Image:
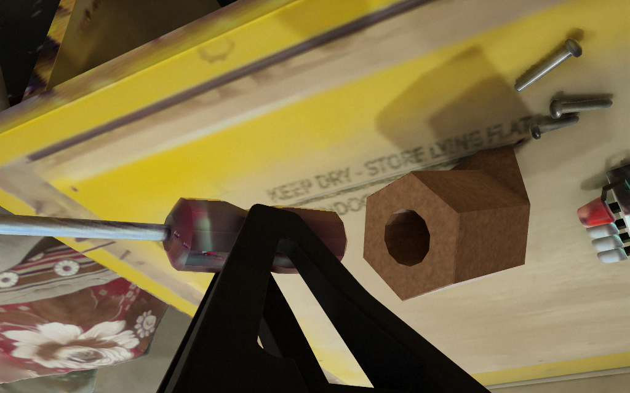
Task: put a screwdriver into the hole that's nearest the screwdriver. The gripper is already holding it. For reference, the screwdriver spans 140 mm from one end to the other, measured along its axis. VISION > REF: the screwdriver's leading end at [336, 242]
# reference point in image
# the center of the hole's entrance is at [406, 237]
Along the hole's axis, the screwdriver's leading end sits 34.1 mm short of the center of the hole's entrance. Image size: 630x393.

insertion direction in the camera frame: [0.75, -0.04, 0.66]
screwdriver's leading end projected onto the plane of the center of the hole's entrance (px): [402, 232]
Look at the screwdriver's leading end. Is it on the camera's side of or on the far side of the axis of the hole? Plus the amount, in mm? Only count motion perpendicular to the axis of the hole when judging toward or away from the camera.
far side, 1.4 mm
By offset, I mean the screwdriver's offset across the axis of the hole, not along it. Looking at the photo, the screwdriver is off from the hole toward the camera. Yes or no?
No
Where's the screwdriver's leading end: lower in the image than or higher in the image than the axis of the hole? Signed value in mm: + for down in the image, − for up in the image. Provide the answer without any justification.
-2.0
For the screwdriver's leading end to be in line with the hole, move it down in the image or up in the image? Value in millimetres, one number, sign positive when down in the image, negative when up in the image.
2.0
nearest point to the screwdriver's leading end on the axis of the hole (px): [340, 247]
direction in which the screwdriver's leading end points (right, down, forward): [0.82, 0.09, 0.56]
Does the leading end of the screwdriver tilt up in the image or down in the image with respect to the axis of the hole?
down
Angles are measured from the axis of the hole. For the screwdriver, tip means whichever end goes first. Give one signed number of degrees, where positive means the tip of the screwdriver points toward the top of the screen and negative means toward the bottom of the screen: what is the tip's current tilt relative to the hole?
-9
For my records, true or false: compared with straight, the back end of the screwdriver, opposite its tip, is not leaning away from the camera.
False
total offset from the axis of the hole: 2.5 mm
